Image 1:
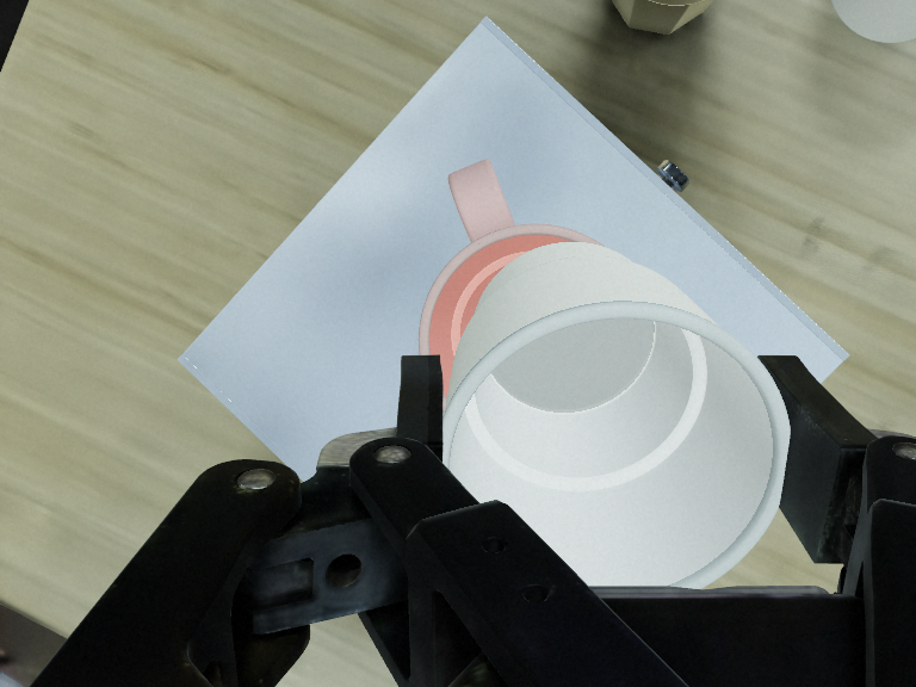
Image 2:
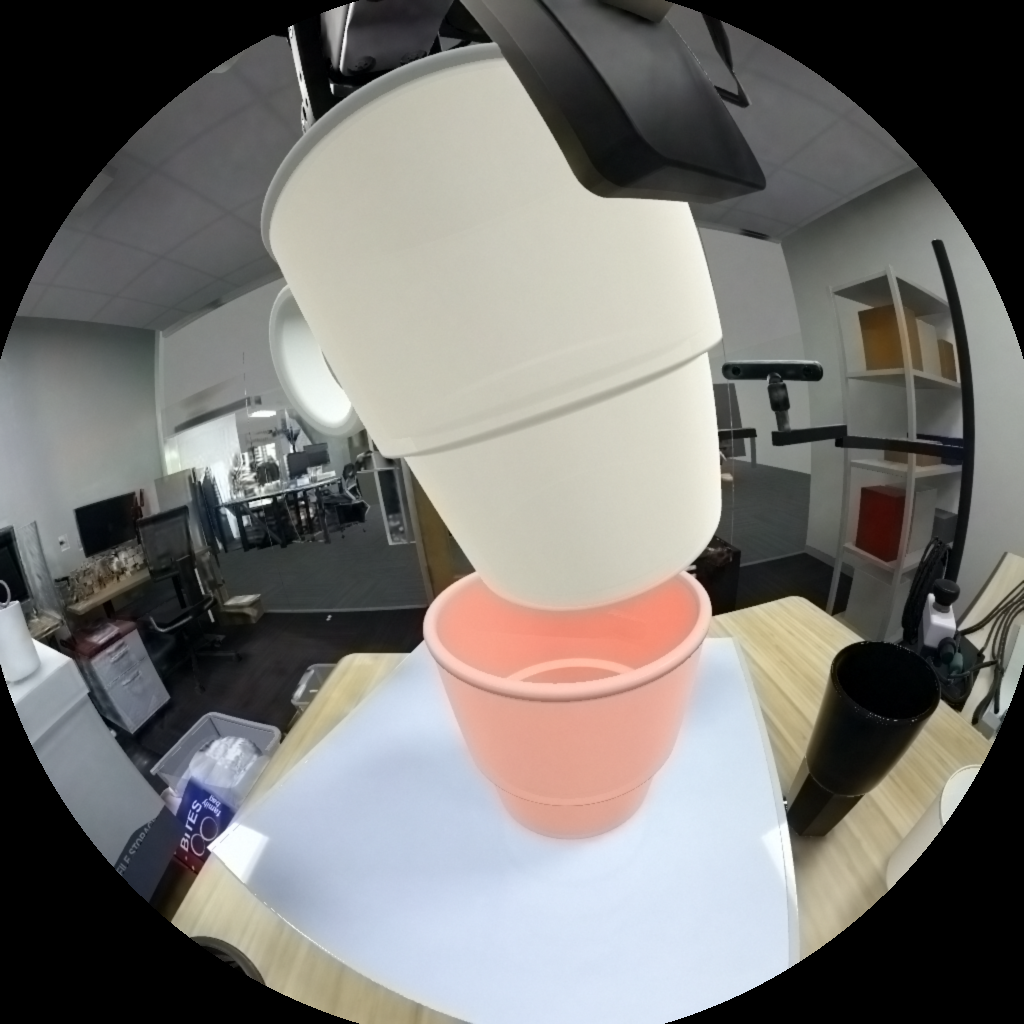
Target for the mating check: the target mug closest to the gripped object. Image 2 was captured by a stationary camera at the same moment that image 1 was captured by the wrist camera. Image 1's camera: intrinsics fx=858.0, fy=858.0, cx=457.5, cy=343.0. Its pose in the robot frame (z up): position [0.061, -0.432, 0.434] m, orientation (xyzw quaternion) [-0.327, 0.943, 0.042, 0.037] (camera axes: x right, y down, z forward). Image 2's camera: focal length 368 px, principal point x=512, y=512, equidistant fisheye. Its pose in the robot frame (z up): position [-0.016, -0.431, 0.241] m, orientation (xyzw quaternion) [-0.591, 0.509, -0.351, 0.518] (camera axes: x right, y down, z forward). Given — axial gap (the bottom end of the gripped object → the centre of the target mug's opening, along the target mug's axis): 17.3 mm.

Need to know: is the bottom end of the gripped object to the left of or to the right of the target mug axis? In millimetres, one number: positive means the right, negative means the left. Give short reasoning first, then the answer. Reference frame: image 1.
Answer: Leading end at x=566, y=332, target mug at x=533, y=341
Gap along the axis ≈ 17.3 mm
Pushed straight in, it lands at x=564, y=329
Its miss has a component of 30.8 px to the right
Scale that way ≈ 3.78 px/mm
Offset = 30.8 / 3.78 = 8.1 mm
So: +8.1
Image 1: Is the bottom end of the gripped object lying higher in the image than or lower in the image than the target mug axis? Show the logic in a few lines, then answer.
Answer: Leading end at x=566, y=332, target mug at x=533, y=341
Gap along the axis ≈ 17.3 mm
Pushed straight in, it lands at x=564, y=329
Its miss has a component of 11.8 px toward the top of the picture
Scale that way ≈ 3.76 px/mm
Offset = 11.8 / 3.76 = 3.1 mm
So: Higher
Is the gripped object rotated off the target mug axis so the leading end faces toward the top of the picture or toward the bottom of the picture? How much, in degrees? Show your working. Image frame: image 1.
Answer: Leading end at x=566, y=332
50 mm back along its center line: x=598, y=428
If it were straight, that would be at x=574, y=343
The difference has a component of 86.9 px toward the bottom of the picture
At about 5.26 px/mm, that's 86.9 / 5.26 = 16.5 mm
Its rear end leans asin(16.5 / 50) = 19° that way, so its leading end points toward the top of the picture
So: Up, 19°
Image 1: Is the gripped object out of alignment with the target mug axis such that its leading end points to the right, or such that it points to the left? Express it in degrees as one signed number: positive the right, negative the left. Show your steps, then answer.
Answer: Leading end at x=566, y=332
50 mm back along its center line: x=598, y=428
If it were straight, that would be at x=574, y=343
The difference has a component of 25.0 px to the right
At about 5.33 px/mm, that's 25.0 / 5.33 = 4.7 mm
Its rear end leans asin(4.7 / 50) = 5° that way, so its leading end points to the left
So: -5
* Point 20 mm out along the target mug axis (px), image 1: x=533, y=345
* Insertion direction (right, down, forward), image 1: [0.10, -0.05, 0.99]
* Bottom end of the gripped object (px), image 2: x=596, y=524
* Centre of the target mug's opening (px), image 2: x=565, y=597
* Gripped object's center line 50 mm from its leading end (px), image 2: x=496, y=257
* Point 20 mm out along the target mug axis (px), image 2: x=558, y=507
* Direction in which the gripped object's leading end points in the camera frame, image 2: [0.37, 0.83, 0.41]
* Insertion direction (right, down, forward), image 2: [0.11, 0.97, 0.22]
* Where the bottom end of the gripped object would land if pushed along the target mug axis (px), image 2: x=599, y=606
